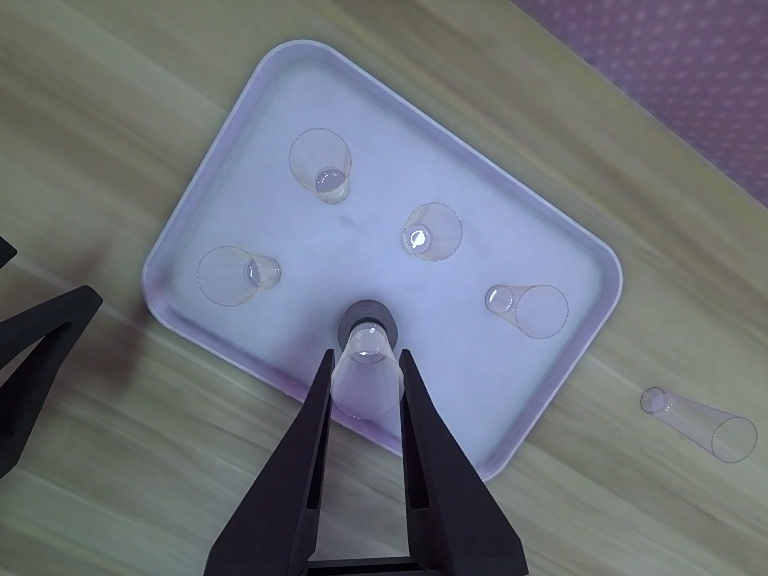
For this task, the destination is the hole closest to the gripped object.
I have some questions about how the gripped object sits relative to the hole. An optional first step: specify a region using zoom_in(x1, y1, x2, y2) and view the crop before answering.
zoom_in(290, 280, 410, 400)
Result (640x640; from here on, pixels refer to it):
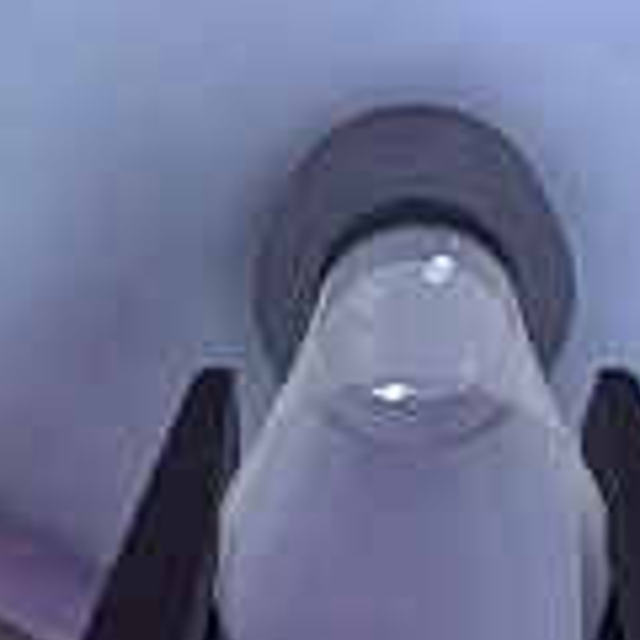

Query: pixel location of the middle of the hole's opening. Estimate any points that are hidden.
[416, 295]

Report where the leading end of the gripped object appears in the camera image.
[418, 317]

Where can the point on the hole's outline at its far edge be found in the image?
[417, 393]

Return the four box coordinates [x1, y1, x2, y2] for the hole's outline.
[315, 196, 516, 393]

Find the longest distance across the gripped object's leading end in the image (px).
201 px

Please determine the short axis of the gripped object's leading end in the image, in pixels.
188 px

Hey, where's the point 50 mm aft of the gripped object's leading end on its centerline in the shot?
[410, 537]

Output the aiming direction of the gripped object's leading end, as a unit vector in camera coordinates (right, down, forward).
[-0.04, -0.19, 0.98]

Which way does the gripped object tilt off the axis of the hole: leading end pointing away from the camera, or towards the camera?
towards

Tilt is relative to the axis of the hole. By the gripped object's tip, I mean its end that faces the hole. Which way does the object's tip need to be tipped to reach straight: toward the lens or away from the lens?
Away from the lens, by 5.4°.

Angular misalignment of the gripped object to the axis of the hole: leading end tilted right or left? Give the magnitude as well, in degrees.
right, 1.1°

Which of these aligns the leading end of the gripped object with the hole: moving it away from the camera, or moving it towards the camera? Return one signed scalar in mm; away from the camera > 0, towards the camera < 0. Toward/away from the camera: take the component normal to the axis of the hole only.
0.4

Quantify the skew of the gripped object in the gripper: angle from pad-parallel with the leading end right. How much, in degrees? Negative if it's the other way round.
2.0
